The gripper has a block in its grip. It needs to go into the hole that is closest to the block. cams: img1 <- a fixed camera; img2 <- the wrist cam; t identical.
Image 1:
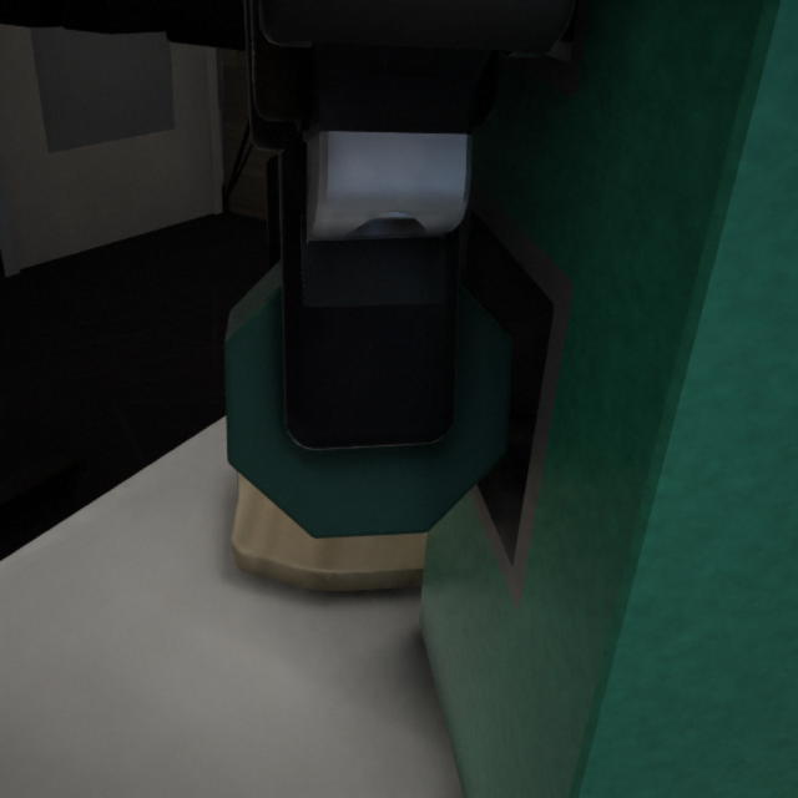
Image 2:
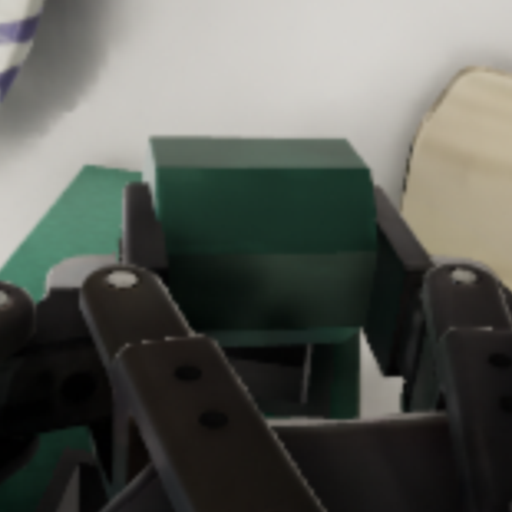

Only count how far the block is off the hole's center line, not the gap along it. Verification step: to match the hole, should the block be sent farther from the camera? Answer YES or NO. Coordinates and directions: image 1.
NO
